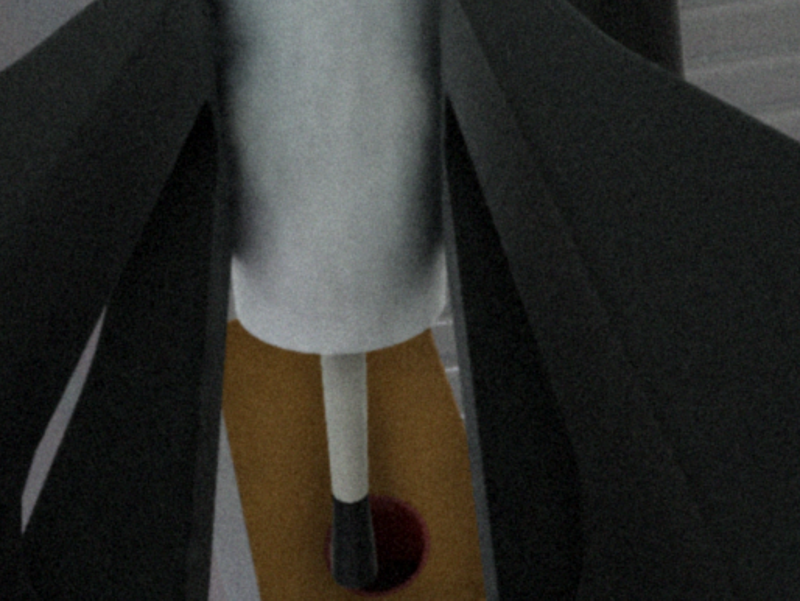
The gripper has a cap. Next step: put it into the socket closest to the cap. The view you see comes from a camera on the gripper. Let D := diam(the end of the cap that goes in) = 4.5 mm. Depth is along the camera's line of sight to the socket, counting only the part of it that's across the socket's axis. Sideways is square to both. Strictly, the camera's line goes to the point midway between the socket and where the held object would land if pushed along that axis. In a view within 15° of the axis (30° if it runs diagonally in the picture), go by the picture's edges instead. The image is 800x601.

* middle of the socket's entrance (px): [376, 544]
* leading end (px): [354, 574]
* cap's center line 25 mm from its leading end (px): [343, 358]
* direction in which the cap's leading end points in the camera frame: [0.04, 0.91, 0.42]
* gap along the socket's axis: 0.0056 m
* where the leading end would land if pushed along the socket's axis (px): [364, 595]
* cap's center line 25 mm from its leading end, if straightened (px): [302, 456]

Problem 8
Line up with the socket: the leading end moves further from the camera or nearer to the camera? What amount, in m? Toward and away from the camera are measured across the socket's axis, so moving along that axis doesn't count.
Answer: further, 0.0046 m

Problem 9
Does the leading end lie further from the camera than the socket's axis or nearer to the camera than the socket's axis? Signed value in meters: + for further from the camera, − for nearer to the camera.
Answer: -0.0046

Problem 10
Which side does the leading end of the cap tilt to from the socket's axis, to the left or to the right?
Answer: left

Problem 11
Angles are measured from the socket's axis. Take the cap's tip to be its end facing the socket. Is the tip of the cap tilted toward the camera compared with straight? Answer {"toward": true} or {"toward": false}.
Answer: {"toward": true}
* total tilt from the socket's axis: 27 degrees
